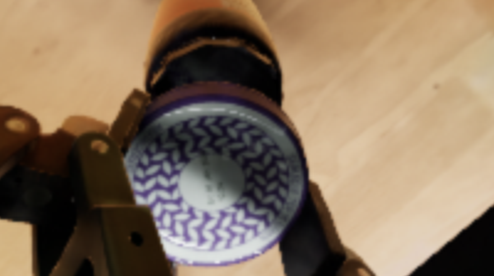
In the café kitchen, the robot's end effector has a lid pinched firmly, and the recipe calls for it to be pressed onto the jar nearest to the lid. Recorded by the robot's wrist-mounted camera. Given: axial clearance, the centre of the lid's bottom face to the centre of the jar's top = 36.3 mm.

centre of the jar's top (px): [217, 106]
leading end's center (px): [212, 168]
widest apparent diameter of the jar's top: 134 px
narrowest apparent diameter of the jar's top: 116 px
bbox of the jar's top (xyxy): [150, 44, 282, 161]
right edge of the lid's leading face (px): [304, 159]
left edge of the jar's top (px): [149, 113]
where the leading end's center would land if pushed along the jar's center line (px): [207, 114]
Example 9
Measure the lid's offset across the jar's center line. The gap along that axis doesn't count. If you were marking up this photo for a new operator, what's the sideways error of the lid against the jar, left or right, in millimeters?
Left, 4 mm
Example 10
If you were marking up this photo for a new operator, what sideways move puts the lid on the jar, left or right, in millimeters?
Right, 4 mm
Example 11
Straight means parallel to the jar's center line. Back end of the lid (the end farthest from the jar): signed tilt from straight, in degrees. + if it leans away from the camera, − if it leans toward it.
-5°
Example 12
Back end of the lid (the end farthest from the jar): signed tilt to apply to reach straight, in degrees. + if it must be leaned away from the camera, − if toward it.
5°
